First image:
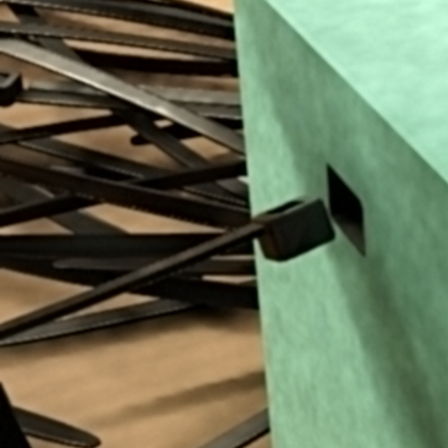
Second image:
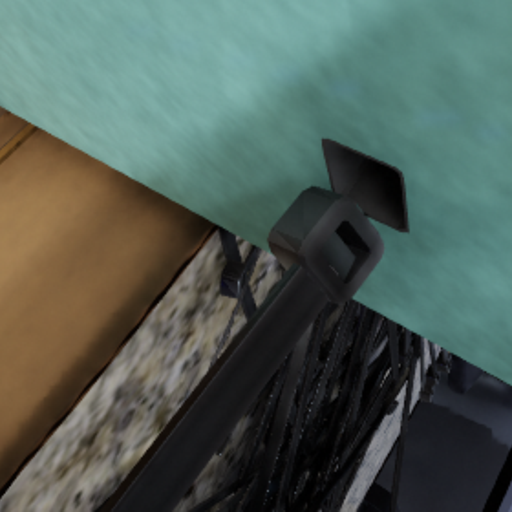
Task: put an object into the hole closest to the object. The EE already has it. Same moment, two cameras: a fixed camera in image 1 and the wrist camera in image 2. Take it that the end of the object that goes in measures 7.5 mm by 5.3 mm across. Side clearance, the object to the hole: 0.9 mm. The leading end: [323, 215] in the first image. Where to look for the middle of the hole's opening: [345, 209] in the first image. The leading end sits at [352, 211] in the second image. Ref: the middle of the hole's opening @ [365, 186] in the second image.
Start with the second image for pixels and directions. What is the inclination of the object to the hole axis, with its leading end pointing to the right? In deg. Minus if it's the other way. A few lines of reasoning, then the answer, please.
Leading end at [352, 211]
20 mm back along its center line: [199, 411]
If it were straight, that would be at [212, 421]
The difference has a component of 15.9 px to the left
At about 14.05 px/mm, that's 15.9 / 14.05 = 1.1 mm
Its rear end leans asin(1.1 / 20) = 3° that way, so its leading end points to the right
So: 3

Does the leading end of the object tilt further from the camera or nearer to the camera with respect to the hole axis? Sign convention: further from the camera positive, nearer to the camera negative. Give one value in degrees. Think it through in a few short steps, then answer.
If it were straight, the object would be seen about 66° from end-on
It's seen about 69° from end-on
Its rear end leans 69 - 66 = 3° further from the camera, so its leading end points nearer to the camera
So: -3

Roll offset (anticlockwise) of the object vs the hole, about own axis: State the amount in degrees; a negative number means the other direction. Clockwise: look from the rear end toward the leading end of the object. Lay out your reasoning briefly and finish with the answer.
Across its leading end, its midline runs from [330, 181] to [373, 239]
Matched to the hole, that would run from [347, 187] to [357, 232]
So it's rolled about 27° anticlockwise
So: 27

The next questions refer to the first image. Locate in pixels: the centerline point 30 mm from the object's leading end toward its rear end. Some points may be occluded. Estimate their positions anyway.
[39, 323]

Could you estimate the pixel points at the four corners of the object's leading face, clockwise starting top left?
[306, 192], [328, 195], [341, 238], [320, 233]

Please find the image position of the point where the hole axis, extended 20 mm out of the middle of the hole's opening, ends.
[164, 264]

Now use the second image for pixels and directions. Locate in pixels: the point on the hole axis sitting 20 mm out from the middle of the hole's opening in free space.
[230, 388]

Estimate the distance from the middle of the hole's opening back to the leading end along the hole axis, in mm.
2.6 mm

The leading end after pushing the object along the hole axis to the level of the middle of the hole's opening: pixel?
[367, 188]

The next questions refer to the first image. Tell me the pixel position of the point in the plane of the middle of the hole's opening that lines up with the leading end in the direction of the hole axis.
[345, 208]
